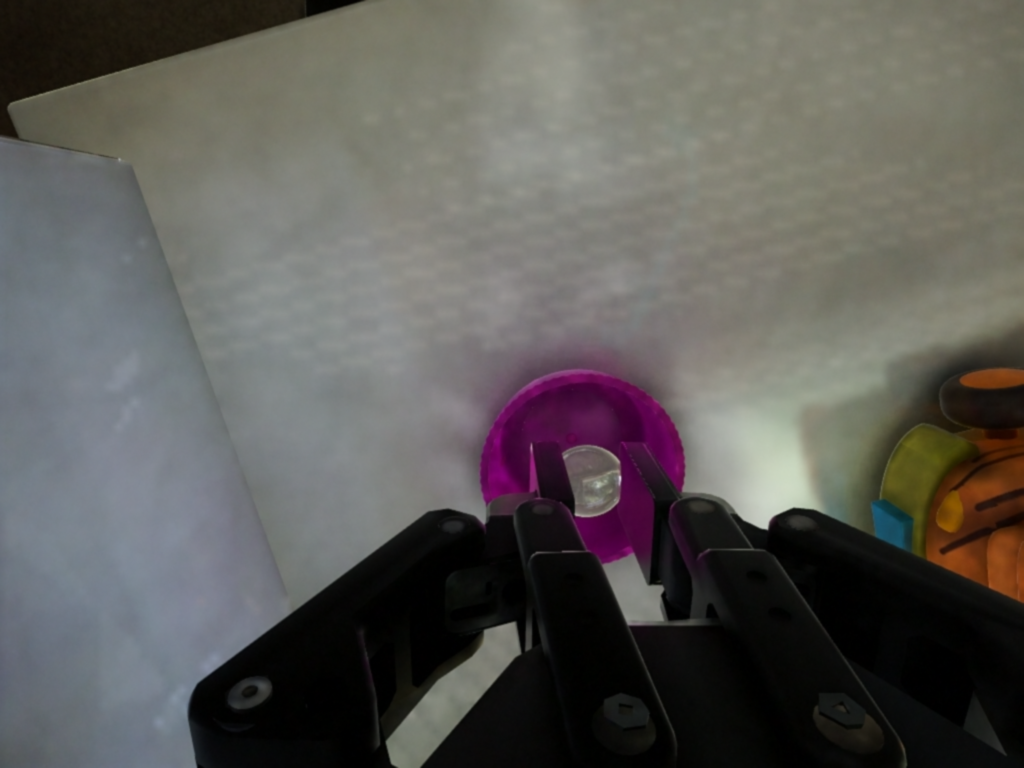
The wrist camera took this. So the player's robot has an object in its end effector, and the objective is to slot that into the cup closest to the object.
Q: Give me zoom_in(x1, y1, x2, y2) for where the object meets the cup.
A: zoom_in(400, 360, 710, 670)
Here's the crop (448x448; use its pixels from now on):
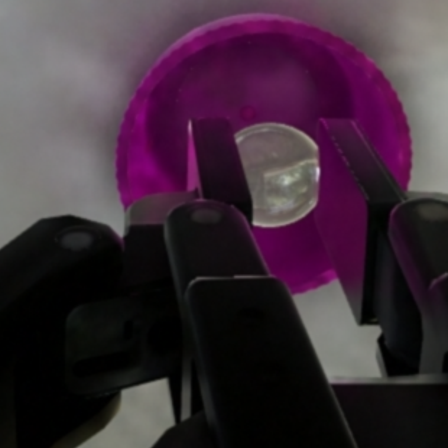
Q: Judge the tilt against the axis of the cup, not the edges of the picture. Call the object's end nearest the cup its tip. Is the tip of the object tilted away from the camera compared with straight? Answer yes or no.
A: no
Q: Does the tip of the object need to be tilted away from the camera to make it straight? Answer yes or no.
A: yes
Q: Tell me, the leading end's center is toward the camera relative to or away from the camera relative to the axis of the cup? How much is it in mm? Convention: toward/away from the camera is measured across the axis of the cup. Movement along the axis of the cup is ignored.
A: 0.4 mm toward
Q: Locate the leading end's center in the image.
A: (267, 169)
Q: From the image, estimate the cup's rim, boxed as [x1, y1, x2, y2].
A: [127, 33, 401, 290]
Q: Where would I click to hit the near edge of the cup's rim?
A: (223, 39)
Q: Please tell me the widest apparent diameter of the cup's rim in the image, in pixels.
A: 275
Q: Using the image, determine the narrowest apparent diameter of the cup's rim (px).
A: 255
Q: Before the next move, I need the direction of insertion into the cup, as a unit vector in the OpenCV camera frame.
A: [-0.01, -0.23, 0.97]
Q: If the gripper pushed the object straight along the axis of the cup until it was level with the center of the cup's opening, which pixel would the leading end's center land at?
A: (266, 164)
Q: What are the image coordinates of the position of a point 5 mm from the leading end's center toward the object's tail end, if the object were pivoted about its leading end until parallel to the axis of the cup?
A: (271, 179)
